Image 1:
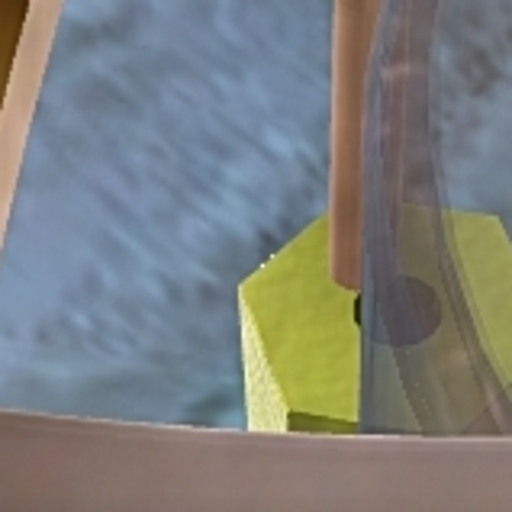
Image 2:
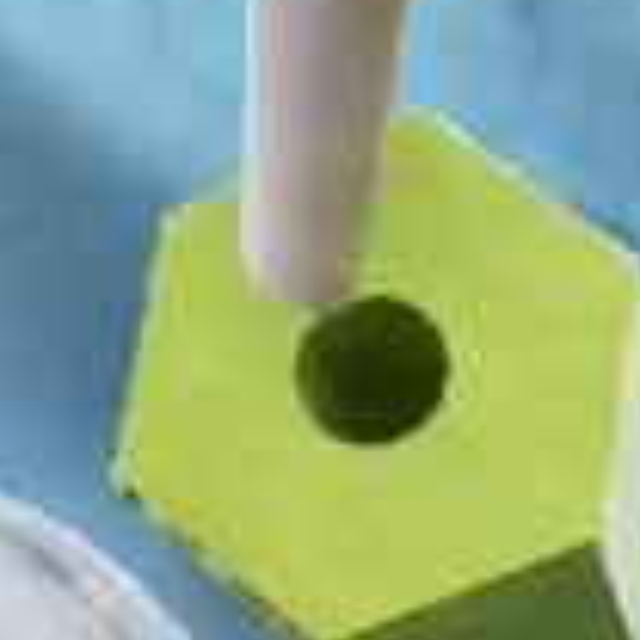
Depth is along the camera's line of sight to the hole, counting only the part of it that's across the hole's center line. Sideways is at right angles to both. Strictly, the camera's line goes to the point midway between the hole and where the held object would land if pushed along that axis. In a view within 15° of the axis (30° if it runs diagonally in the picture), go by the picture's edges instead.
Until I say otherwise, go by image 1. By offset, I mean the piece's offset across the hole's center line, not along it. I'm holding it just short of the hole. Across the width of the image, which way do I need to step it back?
To the right.
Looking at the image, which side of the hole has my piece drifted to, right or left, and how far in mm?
Left, 4 mm
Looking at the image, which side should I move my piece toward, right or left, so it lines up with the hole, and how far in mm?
Right, 4 mm
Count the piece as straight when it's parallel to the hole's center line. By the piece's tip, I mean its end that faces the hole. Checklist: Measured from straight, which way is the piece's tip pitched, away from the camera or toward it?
The tip is pitched 12.5° toward the camera.
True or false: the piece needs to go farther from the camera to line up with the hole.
True
